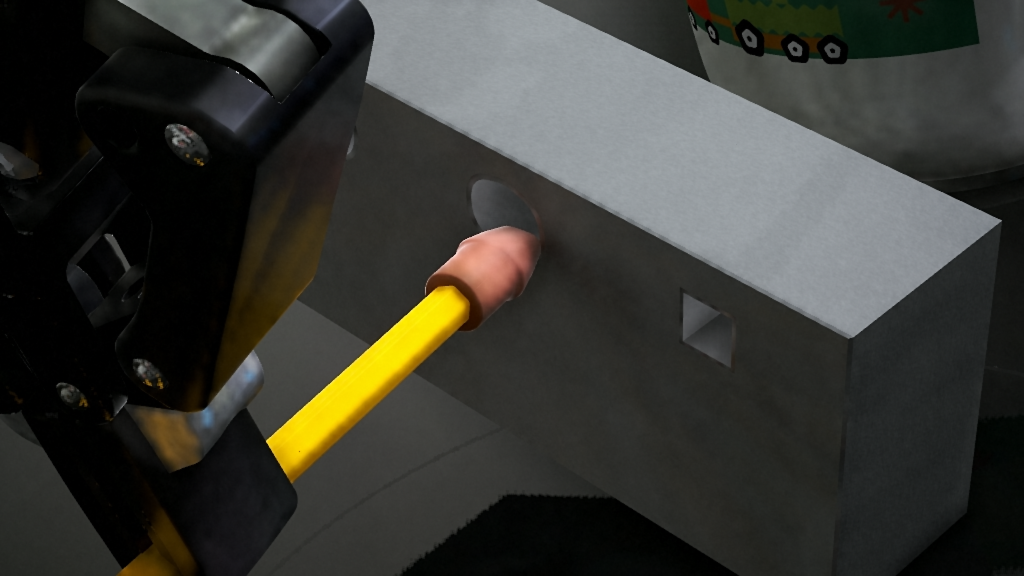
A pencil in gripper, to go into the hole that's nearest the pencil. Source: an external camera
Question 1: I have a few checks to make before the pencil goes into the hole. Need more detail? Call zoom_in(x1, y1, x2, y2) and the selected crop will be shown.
zoom_in(320, 20, 700, 400)
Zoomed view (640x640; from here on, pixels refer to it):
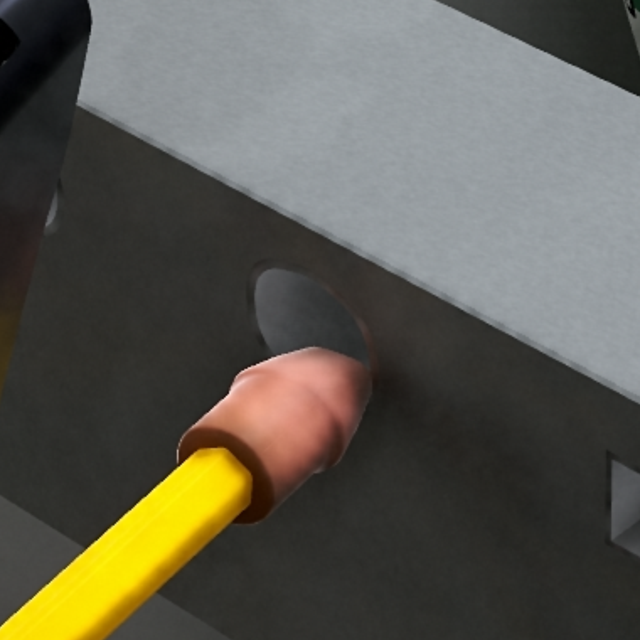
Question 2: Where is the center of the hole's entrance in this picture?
(311,334)
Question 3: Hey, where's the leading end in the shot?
(341,369)
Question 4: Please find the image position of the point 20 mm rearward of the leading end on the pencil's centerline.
(236,465)
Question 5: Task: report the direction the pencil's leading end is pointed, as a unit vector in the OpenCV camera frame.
[0.53, -0.50, 0.69]
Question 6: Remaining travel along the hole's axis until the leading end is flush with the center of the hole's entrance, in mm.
2.5 mm
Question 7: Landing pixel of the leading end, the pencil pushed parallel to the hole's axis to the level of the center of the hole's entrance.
(358,358)
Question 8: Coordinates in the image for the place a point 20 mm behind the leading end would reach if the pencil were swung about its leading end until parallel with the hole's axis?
(204,460)
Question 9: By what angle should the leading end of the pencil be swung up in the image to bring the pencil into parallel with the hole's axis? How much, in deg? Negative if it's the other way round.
-6
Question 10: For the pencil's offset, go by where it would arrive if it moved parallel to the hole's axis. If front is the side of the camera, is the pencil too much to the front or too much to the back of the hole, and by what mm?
Too much to the front, 4.9 mm.
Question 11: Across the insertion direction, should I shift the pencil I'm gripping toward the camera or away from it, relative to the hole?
I should shift it away from the camera.
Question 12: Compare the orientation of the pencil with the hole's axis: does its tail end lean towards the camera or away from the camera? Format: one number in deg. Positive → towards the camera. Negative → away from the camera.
11
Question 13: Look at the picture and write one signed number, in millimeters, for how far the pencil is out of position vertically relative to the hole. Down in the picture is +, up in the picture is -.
+4.8 mm
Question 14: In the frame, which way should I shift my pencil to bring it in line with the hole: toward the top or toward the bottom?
top
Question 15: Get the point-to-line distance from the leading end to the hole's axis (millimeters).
6.8
